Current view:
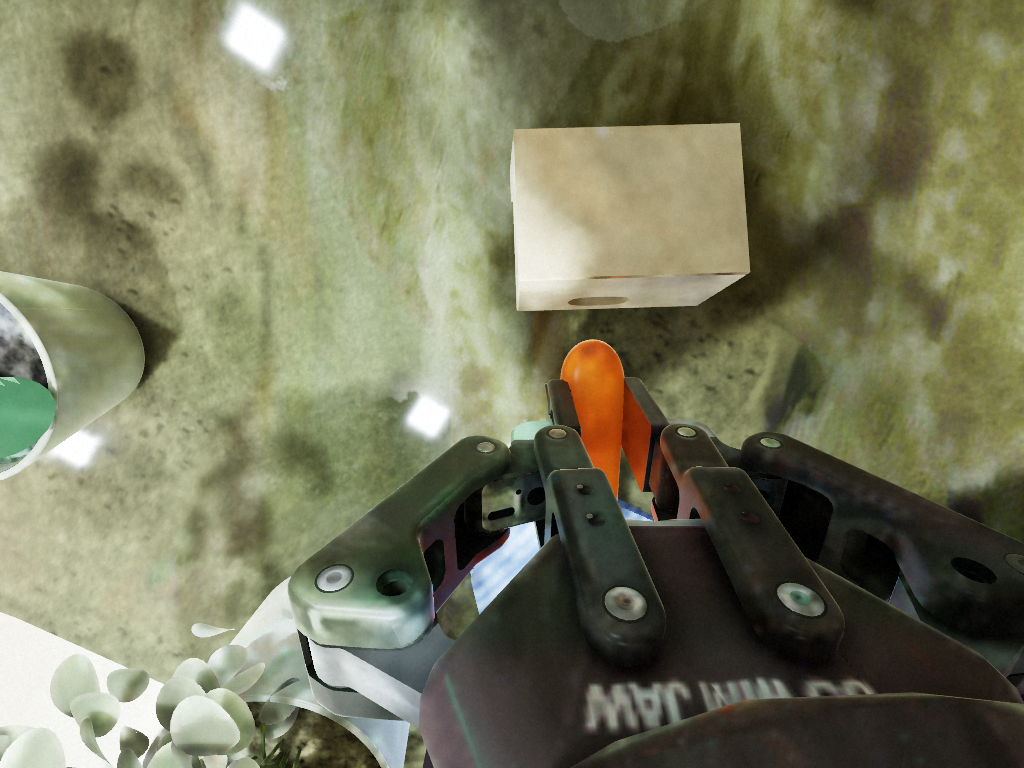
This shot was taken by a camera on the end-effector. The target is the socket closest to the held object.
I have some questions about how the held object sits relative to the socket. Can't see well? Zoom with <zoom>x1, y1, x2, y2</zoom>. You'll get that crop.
<zoom>420, 220, 710, 510</zoom>
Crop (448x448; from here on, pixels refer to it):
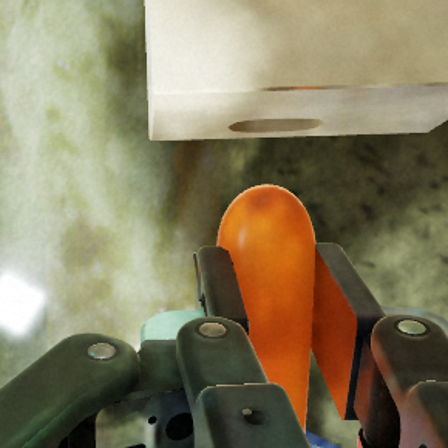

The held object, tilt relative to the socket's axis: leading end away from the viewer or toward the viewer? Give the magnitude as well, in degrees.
5° toward

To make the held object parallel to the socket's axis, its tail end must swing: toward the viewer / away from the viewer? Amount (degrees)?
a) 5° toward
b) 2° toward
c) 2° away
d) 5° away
a

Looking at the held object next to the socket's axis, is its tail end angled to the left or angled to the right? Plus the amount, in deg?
0°

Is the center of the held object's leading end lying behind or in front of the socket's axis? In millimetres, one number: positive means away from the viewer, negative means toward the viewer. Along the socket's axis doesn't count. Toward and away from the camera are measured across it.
-12.4

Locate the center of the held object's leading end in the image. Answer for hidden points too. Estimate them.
(265, 184)

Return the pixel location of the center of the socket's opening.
(275, 125)

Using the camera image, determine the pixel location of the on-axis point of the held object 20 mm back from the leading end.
(268, 275)

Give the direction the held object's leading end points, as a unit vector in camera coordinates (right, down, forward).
[-0.04, -1.00, -0.01]

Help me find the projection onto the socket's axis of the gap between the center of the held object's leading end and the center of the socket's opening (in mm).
15.9

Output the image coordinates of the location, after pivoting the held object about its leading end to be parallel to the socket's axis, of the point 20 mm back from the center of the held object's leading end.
(269, 275)
